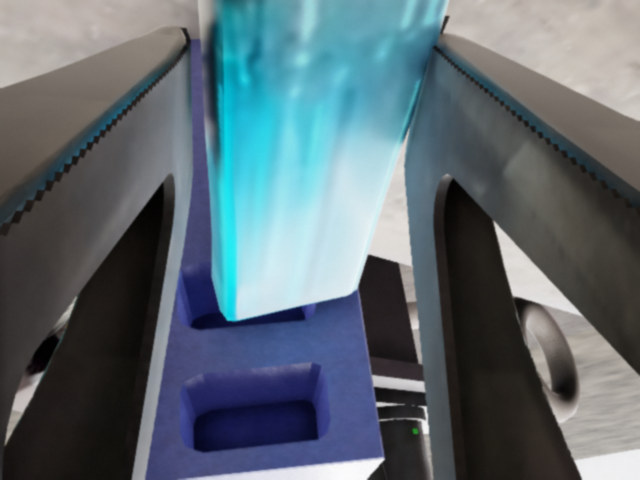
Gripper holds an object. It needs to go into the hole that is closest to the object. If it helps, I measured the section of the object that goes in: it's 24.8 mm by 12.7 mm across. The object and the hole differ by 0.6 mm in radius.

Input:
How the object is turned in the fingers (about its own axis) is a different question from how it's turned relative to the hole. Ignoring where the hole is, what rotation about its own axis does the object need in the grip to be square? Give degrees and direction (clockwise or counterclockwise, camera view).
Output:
18° clockwise
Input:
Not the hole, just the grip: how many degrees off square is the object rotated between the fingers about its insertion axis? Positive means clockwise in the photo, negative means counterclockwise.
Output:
-18°
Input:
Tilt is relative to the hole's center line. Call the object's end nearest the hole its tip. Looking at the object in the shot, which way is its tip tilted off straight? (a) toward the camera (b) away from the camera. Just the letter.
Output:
a
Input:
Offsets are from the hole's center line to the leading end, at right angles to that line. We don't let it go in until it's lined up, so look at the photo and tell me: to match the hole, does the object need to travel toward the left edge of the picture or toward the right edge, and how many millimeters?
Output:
Toward the left edge, 6.9 mm
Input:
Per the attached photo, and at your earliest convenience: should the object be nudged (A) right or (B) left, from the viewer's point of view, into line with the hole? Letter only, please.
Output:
B
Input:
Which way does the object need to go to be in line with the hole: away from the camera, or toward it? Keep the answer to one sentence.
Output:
It needs to go away from the camera.
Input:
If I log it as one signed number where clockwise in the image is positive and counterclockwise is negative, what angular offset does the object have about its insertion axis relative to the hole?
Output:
-10°
